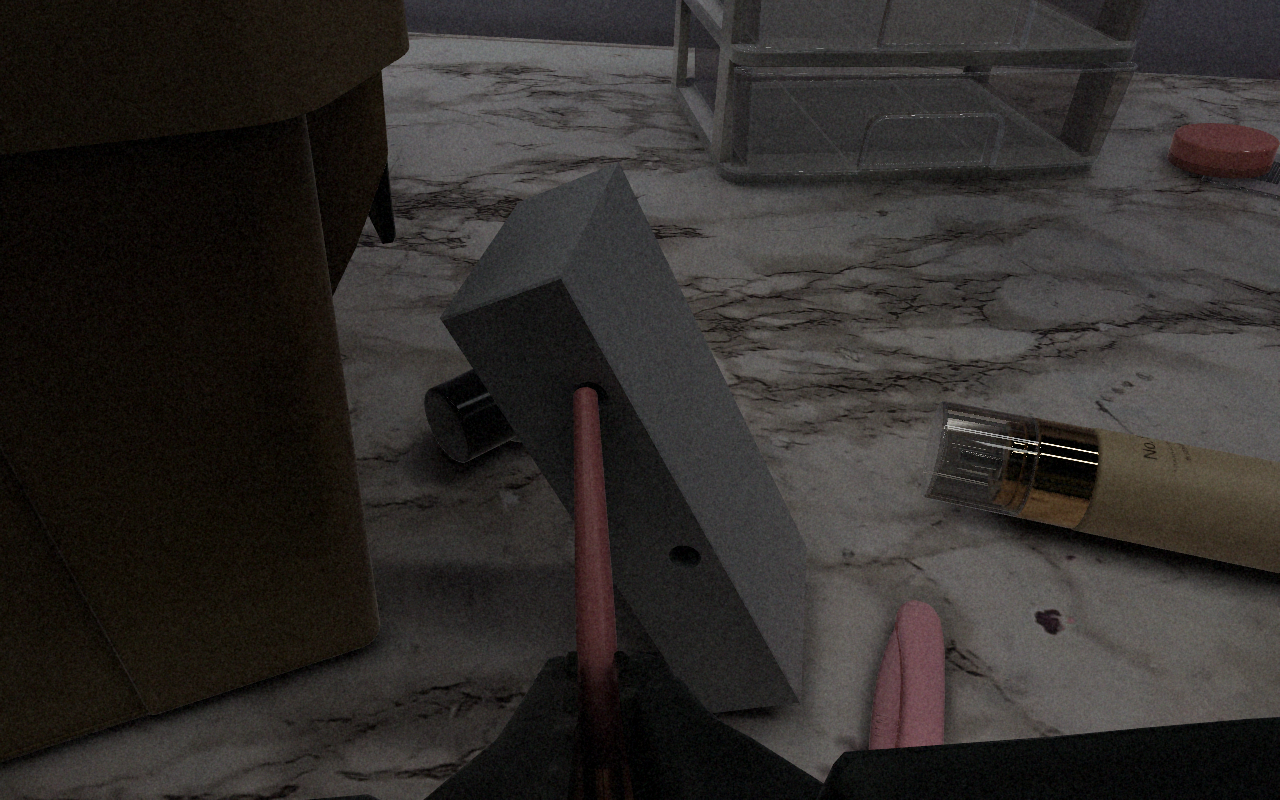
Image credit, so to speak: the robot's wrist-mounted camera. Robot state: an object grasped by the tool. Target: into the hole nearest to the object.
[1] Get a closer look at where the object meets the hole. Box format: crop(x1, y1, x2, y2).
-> crop(470, 320, 680, 530)
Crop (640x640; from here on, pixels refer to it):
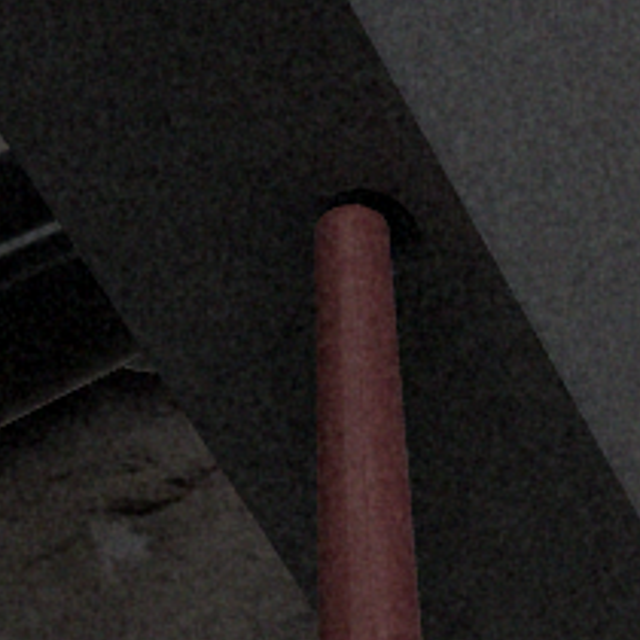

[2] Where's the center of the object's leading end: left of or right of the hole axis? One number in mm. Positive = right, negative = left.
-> -1.3

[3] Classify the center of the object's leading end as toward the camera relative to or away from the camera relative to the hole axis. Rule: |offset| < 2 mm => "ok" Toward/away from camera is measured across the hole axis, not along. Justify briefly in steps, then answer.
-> Leading end at (351, 218), hole at (367, 234)
Gap along the axis ≈ 3.0 mm
Pushed straight in, it lands at (361, 191)
Its miss has a component of 37.7 px toward the camera
Scale that way ≈ 12.03 px/mm
Offset = 37.7 / 12.03 = 3.1 mm
=> Toward

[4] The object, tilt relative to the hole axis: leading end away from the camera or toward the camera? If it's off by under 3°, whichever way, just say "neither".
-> Toward
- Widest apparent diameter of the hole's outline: 111 px
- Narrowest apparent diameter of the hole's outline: 86 px
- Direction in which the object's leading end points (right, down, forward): [-0.07, -0.85, 0.53]
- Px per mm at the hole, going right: 15.4
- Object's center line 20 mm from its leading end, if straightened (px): (273, 421)
